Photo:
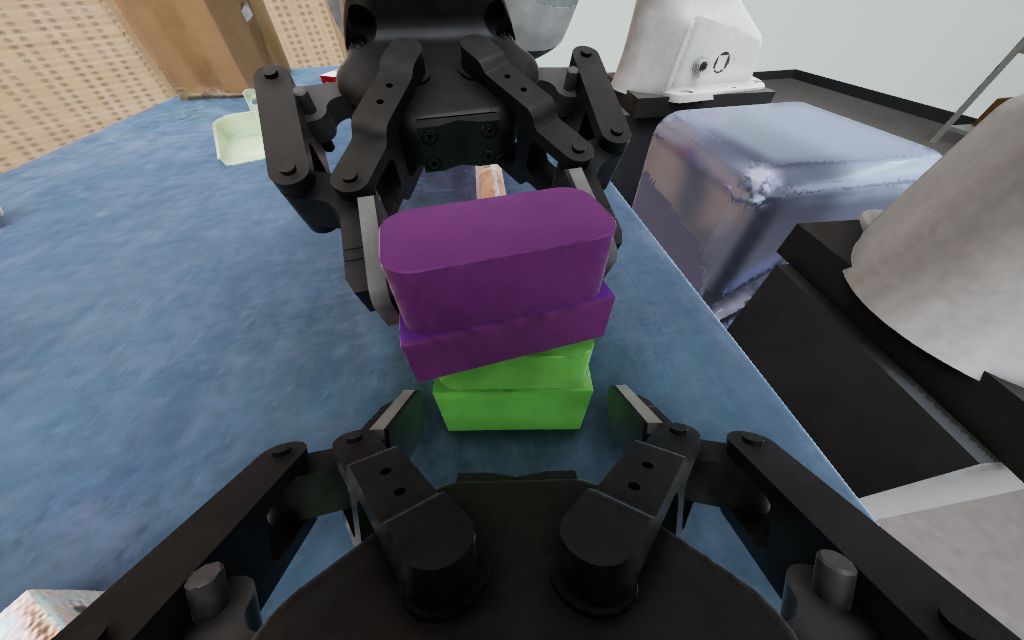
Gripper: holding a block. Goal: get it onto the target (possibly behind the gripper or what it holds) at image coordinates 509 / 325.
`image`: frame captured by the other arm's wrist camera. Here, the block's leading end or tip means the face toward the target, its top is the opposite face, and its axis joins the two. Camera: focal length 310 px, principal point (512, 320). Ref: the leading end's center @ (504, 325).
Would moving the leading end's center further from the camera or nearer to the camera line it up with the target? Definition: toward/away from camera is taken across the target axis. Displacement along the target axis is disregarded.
further

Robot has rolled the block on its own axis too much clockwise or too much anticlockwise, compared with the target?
anticlockwise

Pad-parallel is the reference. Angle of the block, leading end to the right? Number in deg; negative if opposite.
0

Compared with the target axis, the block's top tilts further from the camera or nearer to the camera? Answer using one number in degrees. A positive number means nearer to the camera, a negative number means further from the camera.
-1

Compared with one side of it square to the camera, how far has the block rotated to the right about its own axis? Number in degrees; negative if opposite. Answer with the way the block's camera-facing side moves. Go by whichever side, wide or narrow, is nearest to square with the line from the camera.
12
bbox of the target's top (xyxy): [425, 297, 595, 359]
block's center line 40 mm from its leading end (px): (498, 225)
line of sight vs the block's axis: 42 degrees
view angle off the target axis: 41 degrees
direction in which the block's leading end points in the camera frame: [0.02, 0.68, 0.73]
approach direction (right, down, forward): [0.02, 0.66, 0.75]
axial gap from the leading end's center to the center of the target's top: 2.8 mm
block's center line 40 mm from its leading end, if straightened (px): (497, 227)
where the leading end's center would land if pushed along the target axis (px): (504, 330)
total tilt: 1 degree
